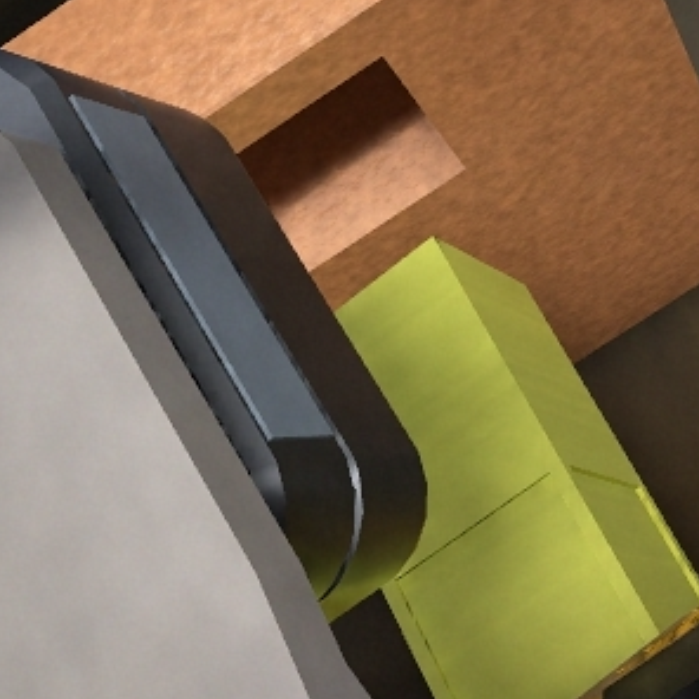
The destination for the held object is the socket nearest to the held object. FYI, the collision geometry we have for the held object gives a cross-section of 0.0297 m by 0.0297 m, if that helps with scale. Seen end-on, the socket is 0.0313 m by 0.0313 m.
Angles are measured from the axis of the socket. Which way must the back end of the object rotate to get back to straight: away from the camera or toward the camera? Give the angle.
Toward the camera, 7.8°
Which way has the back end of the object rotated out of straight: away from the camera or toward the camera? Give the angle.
Away from the camera, 7.8°
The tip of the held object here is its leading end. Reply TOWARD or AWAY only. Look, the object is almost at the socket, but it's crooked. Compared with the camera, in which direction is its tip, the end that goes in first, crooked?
TOWARD
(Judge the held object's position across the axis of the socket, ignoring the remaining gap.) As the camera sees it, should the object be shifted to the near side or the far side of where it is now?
the near side
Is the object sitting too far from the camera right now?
Yes
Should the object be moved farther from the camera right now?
No
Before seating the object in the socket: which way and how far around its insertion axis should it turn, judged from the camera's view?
clockwise 10.6°
